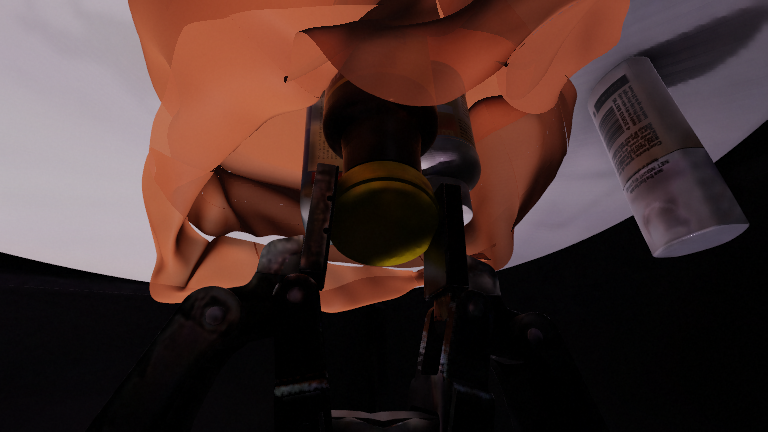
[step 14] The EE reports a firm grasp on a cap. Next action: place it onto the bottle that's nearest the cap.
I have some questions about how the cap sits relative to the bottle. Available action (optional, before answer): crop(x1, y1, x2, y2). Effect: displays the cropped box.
crop(280, 100, 430, 250)
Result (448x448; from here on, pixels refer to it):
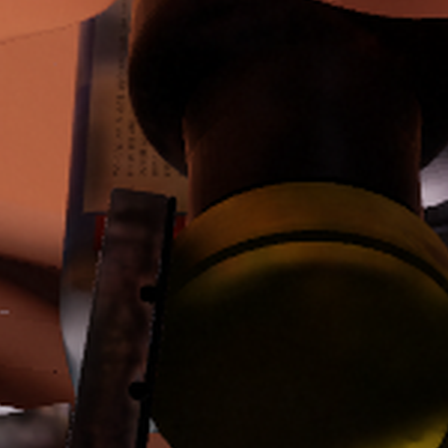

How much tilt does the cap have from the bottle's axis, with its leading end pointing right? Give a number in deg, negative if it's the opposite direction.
-1

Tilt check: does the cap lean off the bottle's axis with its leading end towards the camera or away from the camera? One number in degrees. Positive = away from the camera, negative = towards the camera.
21

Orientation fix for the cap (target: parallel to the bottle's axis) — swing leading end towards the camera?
yes

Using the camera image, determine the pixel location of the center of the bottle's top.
(306, 248)

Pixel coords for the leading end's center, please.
(305, 316)

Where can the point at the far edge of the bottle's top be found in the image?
(307, 307)

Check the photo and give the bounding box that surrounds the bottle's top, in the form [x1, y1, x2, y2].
[186, 175, 426, 306]

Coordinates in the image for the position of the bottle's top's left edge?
(185, 252)

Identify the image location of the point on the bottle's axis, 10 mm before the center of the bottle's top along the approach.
(308, 315)

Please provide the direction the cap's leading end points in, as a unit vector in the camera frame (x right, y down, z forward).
[-0.05, -0.67, 0.74]

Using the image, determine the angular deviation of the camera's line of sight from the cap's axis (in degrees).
40°

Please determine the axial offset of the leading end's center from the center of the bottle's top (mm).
9.9 mm

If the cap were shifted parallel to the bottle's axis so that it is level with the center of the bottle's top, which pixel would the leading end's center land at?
(303, 250)
